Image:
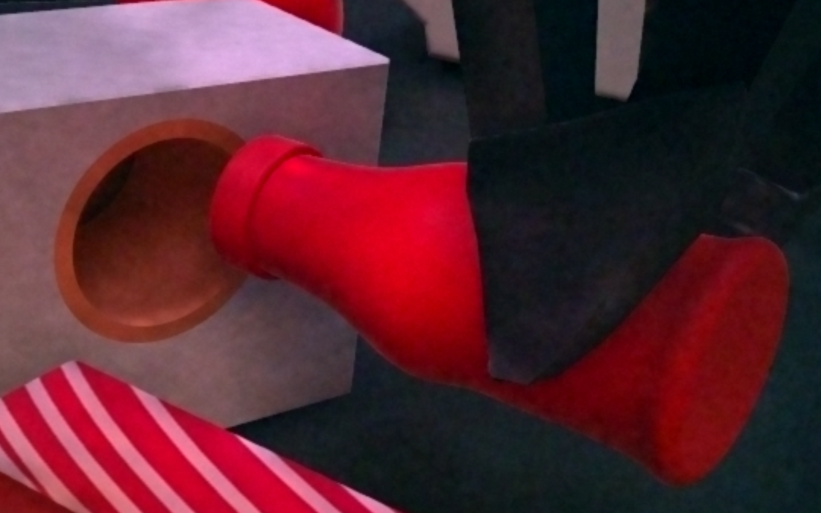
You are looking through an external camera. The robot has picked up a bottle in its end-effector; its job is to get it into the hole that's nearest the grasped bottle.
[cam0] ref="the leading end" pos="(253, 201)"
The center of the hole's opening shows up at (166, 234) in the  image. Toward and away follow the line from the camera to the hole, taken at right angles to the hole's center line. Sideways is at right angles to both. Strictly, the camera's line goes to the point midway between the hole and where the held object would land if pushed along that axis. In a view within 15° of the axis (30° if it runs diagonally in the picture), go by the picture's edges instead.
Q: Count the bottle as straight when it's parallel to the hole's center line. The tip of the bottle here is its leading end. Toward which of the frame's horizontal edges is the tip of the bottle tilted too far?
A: Toward the bottom edge
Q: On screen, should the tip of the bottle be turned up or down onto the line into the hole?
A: up
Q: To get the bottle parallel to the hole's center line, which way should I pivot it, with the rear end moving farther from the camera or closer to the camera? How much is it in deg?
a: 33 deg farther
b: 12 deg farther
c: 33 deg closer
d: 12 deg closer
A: d
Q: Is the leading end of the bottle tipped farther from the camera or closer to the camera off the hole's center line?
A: closer
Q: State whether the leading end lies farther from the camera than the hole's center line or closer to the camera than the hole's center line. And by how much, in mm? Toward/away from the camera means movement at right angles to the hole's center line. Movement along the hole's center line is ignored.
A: 4.4 mm farther
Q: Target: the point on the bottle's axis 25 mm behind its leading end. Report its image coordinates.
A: (393, 250)
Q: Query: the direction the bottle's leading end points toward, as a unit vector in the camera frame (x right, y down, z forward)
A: [-0.77, -0.33, 0.54]
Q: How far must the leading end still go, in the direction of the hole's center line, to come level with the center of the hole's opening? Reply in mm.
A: 6.8 mm
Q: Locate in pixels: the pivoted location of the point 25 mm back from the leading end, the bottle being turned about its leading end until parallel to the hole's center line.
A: (357, 267)
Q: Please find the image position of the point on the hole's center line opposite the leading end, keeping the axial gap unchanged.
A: (190, 251)
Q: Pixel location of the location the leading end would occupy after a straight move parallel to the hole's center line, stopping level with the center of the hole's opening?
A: (227, 184)
